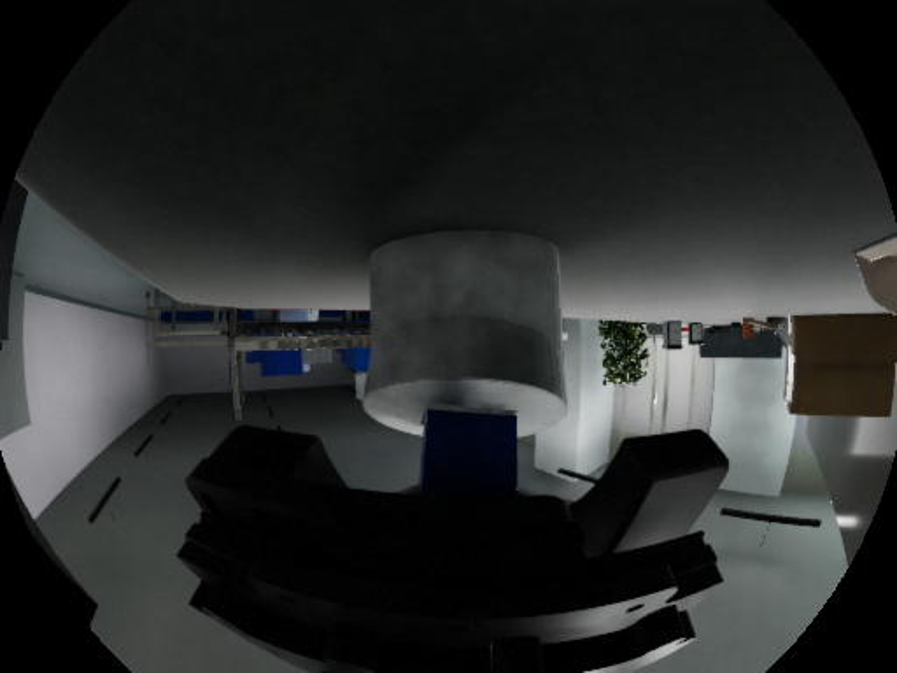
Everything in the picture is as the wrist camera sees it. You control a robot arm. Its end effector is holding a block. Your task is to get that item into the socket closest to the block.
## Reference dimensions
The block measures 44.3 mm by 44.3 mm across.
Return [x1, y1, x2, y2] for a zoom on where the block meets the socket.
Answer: [390, 350, 570, 530]
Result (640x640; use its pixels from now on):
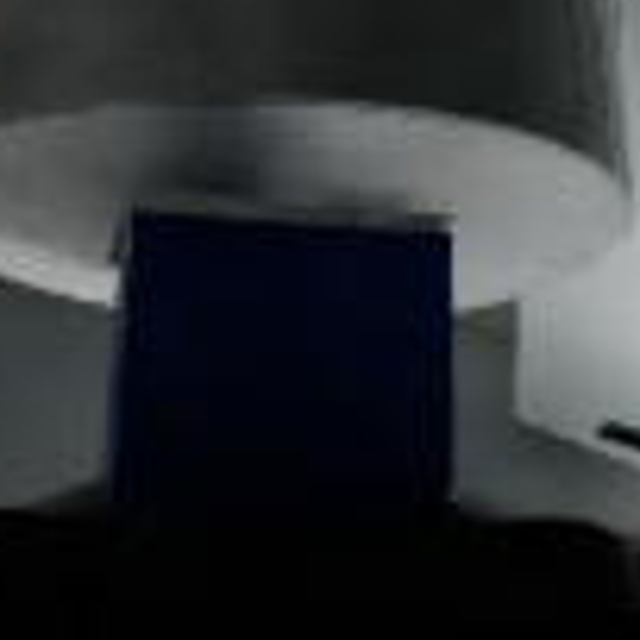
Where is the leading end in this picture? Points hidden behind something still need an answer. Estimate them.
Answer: [268, 264]
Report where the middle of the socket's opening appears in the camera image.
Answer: [264, 246]
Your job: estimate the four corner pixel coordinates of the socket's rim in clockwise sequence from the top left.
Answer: [138, 182], [458, 217], [358, 291], [102, 265]
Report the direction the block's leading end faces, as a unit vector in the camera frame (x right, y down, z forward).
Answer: [0.05, -0.85, 0.52]
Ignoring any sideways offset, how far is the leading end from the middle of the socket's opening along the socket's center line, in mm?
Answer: 2.6 mm
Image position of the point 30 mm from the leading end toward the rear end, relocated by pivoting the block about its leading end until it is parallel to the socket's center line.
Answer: [259, 458]
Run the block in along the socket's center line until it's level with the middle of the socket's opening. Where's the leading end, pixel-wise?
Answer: [269, 247]
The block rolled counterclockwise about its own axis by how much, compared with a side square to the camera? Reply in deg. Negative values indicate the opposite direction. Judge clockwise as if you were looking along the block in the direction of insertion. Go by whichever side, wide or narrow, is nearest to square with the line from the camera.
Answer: -10
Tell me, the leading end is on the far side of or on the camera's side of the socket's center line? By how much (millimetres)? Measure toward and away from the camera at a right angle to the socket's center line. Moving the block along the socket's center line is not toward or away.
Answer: Can't tell exactly from this view: somewhere between 11.0 mm to the camera's side and 4.0 mm to the far side. A closer look or another angle would help.
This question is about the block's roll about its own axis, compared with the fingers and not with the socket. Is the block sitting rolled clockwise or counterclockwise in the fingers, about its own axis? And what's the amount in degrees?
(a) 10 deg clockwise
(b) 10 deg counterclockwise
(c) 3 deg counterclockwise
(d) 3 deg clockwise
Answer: a
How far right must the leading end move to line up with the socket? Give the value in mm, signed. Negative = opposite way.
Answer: -0.7
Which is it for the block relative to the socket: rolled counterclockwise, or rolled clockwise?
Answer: Counterclockwise
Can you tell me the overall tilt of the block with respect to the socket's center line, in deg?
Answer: 1 deg
